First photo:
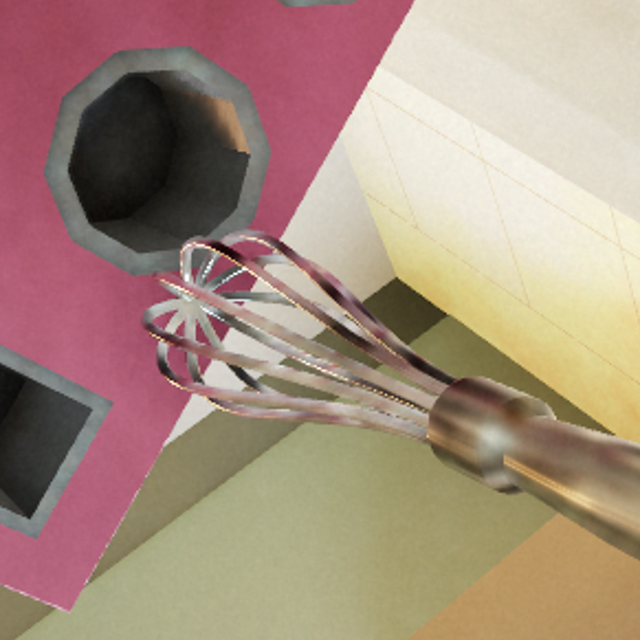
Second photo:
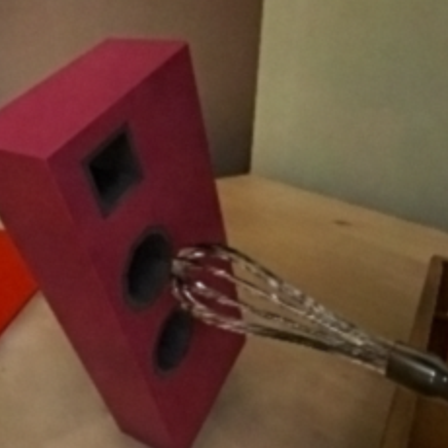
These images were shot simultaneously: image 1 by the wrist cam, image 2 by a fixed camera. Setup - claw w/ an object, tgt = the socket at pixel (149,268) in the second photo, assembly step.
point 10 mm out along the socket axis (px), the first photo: x=190, y=171
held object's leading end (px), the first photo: x=192, y=299
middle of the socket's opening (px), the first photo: x=161, y=162
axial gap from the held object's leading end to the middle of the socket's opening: 15.7 mm
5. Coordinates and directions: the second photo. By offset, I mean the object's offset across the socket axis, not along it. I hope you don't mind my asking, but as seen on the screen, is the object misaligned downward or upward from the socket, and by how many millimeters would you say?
Upward, 2.8 mm
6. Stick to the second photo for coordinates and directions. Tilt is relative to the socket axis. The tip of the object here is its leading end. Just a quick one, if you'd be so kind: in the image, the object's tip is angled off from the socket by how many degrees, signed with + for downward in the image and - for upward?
-5°
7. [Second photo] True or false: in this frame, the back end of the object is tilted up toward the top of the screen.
False
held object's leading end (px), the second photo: x=175, y=265
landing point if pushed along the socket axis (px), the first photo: x=146, y=276
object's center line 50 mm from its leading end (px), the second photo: x=365, y=347
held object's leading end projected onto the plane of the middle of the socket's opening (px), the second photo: x=128, y=251
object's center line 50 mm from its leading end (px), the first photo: x=432, y=407
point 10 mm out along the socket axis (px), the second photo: x=177, y=277
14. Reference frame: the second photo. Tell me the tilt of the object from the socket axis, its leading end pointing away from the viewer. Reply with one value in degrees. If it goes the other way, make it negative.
2
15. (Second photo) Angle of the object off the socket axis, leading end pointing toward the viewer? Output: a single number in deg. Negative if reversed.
-2
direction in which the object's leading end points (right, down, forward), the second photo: [-0.81, -0.24, 0.53]
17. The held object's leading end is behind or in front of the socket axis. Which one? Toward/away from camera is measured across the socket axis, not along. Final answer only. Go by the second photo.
in front
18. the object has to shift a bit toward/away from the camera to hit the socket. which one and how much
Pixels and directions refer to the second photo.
away, 13.4 mm
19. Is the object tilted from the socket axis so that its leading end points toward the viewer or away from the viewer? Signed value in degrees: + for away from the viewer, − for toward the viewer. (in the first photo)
-5
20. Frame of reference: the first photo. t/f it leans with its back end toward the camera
false
